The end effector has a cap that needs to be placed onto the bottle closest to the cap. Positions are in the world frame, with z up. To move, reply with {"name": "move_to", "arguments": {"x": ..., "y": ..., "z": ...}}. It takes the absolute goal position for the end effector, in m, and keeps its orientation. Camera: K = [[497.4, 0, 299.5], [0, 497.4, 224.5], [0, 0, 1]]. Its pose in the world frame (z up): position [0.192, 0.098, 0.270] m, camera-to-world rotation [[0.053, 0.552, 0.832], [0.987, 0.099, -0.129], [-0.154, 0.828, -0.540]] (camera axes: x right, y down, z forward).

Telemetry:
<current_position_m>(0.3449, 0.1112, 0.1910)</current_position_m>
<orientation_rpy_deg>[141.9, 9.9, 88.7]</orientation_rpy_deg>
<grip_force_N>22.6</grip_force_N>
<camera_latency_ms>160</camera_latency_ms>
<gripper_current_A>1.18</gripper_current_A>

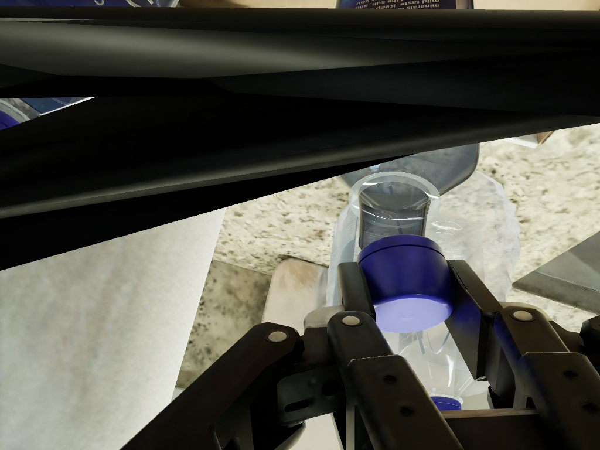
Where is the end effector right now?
(0.3449, 0.1112, 0.1910)

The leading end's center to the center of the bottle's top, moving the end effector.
{"name": "move_to", "arguments": {"x": 0.3456, "y": 0.1083, "z": 0.1861}}
